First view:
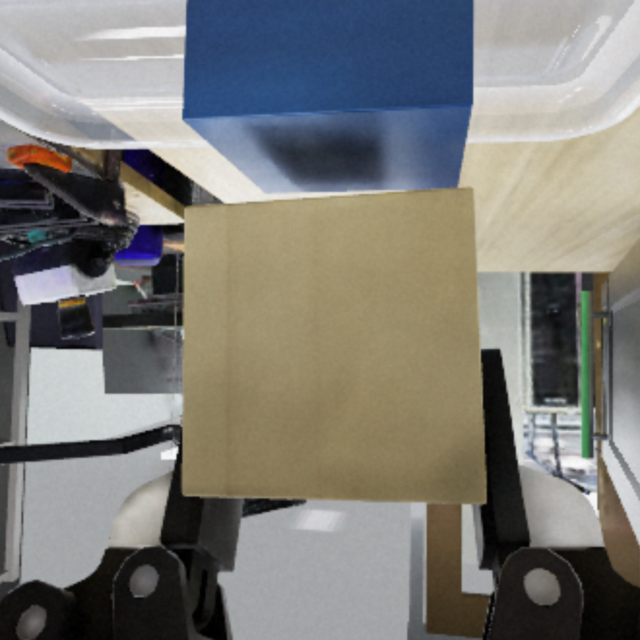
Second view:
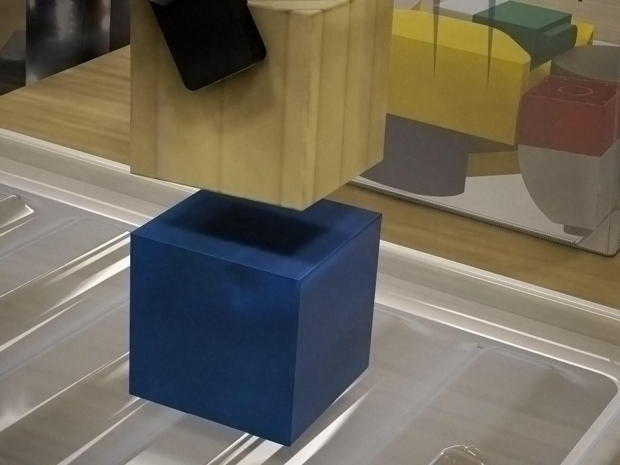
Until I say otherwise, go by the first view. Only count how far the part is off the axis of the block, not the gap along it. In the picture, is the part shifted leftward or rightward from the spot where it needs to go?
It's shifted rightward.
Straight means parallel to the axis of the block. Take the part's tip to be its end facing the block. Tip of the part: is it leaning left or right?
Left.
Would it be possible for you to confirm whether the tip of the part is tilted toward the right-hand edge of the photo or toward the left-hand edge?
It is tilted toward the left-hand edge.
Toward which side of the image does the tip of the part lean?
Left
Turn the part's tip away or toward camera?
toward
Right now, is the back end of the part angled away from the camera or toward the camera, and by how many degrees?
Toward the camera, 3 degrees
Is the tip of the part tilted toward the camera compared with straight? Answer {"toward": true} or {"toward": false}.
{"toward": false}
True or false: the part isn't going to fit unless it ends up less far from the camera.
False
